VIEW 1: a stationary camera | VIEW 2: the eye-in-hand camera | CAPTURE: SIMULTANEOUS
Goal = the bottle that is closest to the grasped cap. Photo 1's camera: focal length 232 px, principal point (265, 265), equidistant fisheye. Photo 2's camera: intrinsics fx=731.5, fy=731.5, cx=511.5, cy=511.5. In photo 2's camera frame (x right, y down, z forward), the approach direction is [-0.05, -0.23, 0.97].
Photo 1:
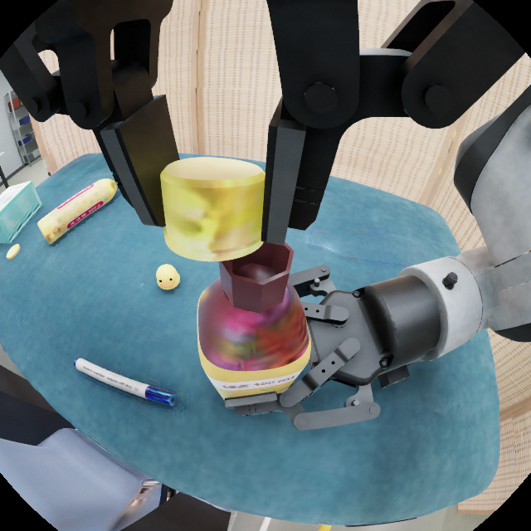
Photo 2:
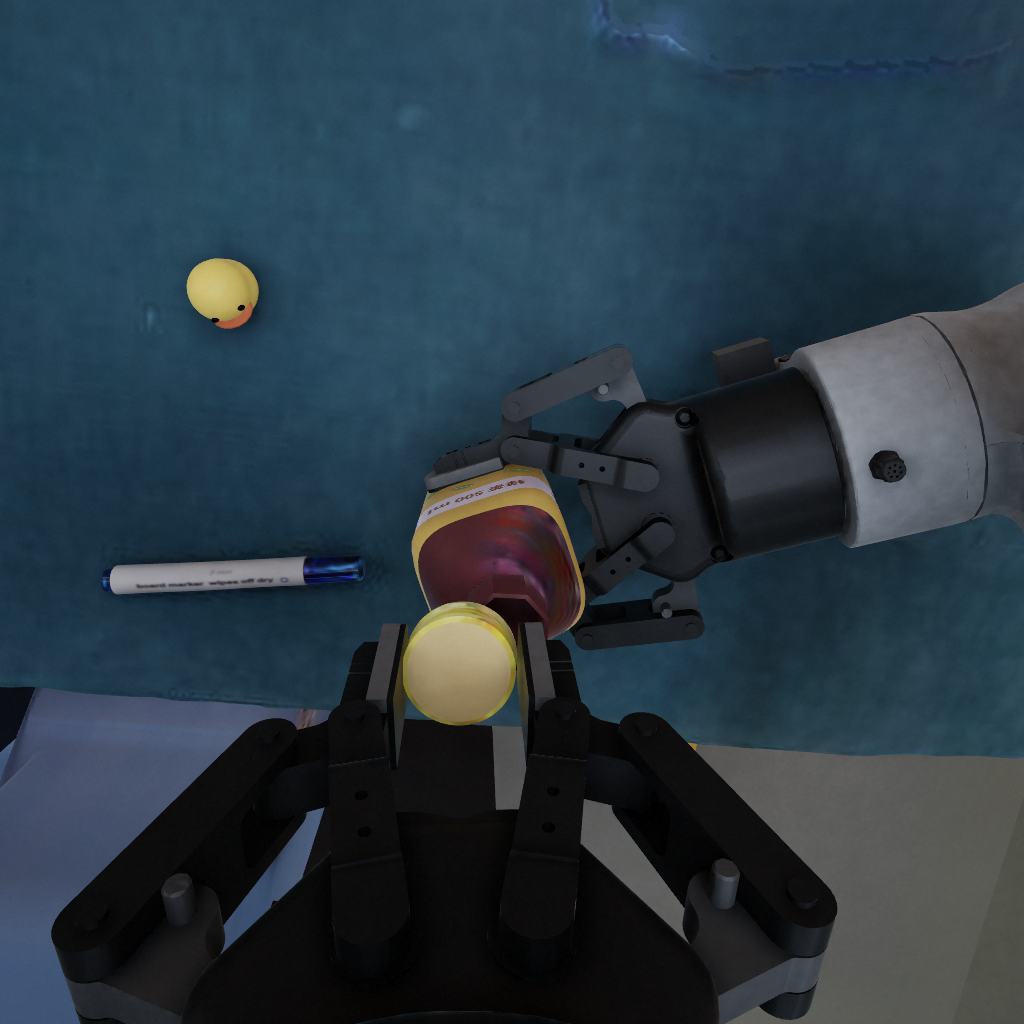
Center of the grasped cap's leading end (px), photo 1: (214, 234)
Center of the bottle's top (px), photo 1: (257, 253)
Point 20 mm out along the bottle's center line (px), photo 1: (259, 207)
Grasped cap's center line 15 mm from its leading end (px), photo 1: (214, 191)
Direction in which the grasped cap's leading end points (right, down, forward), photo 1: [-0.10, 0.80, 0.59]
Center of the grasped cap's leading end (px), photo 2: (462, 654)
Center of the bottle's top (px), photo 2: (507, 632)
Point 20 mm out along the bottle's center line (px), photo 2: (510, 659)
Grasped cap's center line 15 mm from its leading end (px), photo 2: (461, 665)
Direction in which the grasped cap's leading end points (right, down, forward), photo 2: [-0.05, -0.02, 1.00]
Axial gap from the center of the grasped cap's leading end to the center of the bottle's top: 9.2 mm
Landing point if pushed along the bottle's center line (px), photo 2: (462, 642)
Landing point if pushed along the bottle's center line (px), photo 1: (216, 253)
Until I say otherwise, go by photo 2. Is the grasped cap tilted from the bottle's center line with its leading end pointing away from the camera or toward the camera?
Away
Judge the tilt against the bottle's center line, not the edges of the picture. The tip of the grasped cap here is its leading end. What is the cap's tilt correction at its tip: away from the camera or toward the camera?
The tip needs 12° toward the camera.
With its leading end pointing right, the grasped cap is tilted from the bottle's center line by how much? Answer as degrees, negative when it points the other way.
0
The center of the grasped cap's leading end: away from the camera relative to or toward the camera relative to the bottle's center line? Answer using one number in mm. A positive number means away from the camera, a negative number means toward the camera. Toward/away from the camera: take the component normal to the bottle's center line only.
2.6
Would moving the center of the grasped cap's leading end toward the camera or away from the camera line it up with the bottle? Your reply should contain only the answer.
Toward
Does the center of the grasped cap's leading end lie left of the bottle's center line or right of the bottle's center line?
Left
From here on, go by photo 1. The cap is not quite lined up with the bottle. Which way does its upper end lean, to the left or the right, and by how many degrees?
To the right, 3°
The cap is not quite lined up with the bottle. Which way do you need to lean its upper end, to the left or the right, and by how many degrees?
To the left, 3°
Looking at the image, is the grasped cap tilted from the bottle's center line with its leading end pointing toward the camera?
Yes
